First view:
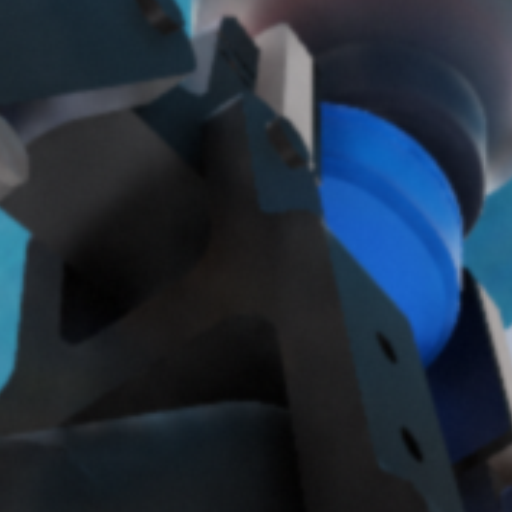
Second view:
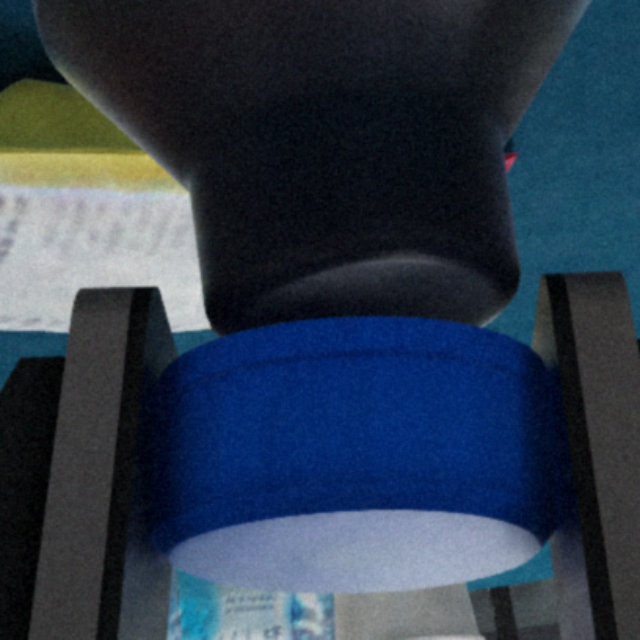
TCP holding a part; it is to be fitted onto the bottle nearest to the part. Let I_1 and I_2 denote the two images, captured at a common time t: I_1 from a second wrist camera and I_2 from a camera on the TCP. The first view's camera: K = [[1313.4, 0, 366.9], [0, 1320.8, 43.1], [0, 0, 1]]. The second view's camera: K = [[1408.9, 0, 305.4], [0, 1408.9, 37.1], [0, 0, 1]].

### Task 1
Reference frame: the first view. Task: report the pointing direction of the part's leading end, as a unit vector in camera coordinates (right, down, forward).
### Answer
[0.05, -0.40, 0.91]
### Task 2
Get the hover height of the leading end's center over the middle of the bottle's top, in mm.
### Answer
3.7 mm
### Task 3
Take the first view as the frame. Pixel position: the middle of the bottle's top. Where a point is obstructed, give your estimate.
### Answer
(377, 196)
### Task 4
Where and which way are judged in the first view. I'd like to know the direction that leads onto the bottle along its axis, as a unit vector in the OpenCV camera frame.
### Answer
[0.01, -0.48, 0.88]
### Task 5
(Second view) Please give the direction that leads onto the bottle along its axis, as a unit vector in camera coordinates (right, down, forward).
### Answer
[-0.11, -0.84, 0.54]
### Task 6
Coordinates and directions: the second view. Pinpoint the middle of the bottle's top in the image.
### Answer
(367, 316)
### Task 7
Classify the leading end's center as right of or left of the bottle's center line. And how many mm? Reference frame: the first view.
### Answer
left, 6.1 mm
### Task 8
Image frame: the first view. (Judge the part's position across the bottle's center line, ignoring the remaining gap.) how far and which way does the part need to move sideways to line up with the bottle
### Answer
6.1 mm right
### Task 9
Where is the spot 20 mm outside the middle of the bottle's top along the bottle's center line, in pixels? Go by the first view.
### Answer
(377, 299)
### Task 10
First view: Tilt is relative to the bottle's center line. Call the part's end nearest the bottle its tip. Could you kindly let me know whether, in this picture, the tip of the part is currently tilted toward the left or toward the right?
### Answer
The tip is tilted toward the right.
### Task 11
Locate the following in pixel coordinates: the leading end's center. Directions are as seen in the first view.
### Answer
(327, 224)
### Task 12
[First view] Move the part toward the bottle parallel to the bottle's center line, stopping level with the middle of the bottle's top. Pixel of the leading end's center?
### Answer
(328, 207)
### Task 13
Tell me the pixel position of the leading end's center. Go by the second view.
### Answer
(351, 383)
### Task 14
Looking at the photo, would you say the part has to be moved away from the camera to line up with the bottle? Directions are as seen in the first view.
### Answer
No
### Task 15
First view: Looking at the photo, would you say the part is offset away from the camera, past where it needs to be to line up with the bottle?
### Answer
Yes
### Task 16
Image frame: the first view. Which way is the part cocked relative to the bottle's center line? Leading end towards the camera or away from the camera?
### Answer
away
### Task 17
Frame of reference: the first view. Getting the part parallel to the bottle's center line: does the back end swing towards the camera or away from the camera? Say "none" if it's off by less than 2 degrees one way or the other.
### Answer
away
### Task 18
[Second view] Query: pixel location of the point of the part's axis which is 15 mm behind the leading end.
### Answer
(358, 557)
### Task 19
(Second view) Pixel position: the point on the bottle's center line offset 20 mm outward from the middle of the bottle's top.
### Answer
(401, 553)
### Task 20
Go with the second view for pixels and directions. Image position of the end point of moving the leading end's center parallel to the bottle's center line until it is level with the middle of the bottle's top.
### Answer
(346, 343)
